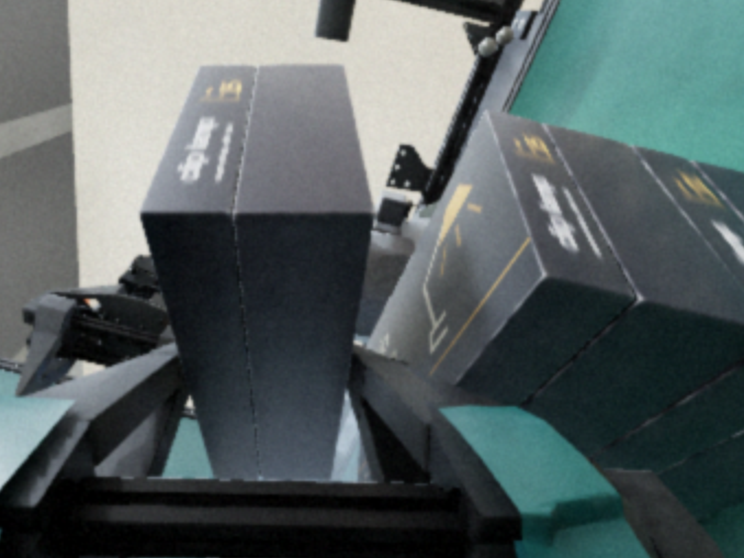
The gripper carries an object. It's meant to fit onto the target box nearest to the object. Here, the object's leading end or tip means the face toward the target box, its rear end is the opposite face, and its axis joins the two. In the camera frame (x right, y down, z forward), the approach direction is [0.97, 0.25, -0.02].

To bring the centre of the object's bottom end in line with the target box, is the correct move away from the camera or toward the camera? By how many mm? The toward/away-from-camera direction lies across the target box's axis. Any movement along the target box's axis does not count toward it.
Hard to tell from this view: probably between 7.0 mm toward and 6.0 mm away. I'd look again from closer, or from another side.
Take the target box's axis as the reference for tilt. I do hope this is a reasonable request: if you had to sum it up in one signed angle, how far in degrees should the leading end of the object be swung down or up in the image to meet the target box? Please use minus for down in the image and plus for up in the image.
-14.0°
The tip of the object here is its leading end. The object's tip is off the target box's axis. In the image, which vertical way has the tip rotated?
Up
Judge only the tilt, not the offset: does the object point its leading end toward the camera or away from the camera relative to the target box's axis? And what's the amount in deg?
Toward, 0.6°
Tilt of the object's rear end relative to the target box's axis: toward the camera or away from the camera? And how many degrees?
Away, 0.6°
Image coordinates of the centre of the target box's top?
(412, 327)
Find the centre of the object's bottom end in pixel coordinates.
(337, 295)
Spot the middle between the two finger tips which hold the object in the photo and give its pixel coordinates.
(271, 347)
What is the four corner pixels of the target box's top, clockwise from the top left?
(485, 107), (542, 274), (354, 505), (365, 347)
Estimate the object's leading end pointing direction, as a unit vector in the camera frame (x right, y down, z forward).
[1.00, 0.01, -0.03]
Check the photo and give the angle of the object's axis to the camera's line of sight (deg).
84.3°
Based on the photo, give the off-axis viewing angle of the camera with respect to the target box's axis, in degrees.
73.8°
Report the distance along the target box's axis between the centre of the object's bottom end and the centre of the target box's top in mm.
32.2 mm
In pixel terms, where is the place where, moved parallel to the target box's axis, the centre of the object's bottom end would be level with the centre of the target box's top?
(416, 315)
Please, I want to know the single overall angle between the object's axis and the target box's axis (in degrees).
14.1°
